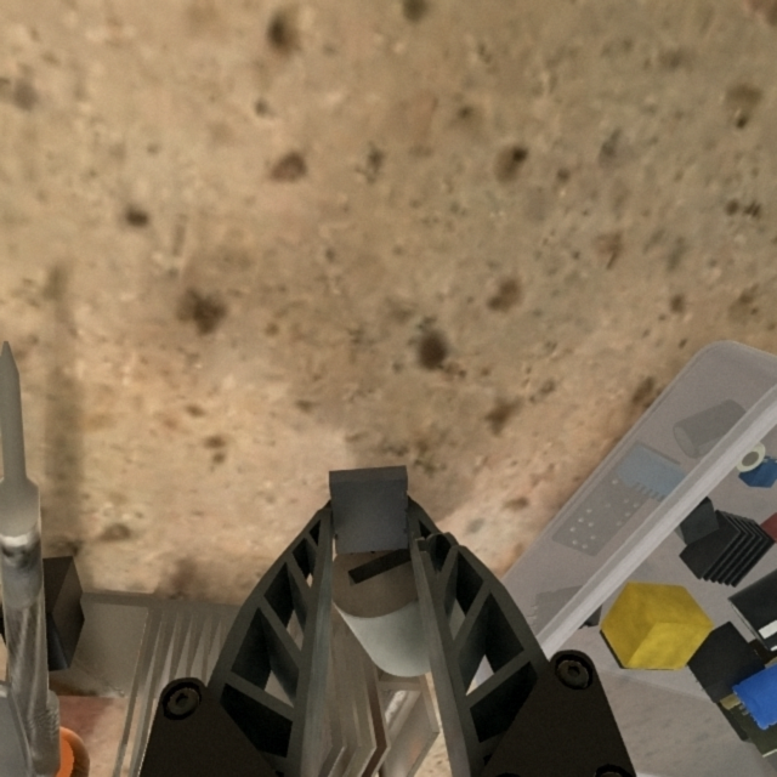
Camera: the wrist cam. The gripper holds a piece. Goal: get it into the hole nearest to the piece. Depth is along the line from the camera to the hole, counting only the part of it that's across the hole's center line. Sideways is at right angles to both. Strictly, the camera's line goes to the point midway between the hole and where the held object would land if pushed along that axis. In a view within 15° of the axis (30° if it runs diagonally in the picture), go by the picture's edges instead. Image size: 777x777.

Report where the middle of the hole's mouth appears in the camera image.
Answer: (382, 564)
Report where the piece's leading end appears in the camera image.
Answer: (371, 552)
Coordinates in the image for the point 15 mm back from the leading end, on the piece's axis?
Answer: (369, 512)
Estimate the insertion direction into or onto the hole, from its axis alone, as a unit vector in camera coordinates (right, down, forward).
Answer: [0.36, 0.78, 0.52]
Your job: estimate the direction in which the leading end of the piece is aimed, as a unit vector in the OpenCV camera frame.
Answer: [0.02, 0.84, 0.54]
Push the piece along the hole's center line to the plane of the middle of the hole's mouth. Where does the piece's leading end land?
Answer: (375, 559)
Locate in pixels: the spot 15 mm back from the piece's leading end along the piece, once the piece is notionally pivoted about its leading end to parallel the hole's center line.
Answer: (350, 516)
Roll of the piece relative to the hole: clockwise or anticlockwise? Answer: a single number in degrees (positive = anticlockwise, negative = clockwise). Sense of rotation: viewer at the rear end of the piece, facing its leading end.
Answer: -6.3
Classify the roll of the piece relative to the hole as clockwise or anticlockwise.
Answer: Clockwise
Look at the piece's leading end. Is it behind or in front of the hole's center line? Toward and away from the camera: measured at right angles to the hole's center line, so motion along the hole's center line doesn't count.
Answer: Behind
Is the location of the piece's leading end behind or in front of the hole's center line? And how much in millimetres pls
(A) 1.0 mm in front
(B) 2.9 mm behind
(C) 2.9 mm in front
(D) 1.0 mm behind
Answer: B
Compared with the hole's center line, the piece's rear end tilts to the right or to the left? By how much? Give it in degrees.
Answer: 18.5° right
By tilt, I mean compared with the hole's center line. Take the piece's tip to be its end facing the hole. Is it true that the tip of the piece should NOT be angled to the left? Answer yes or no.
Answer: yes
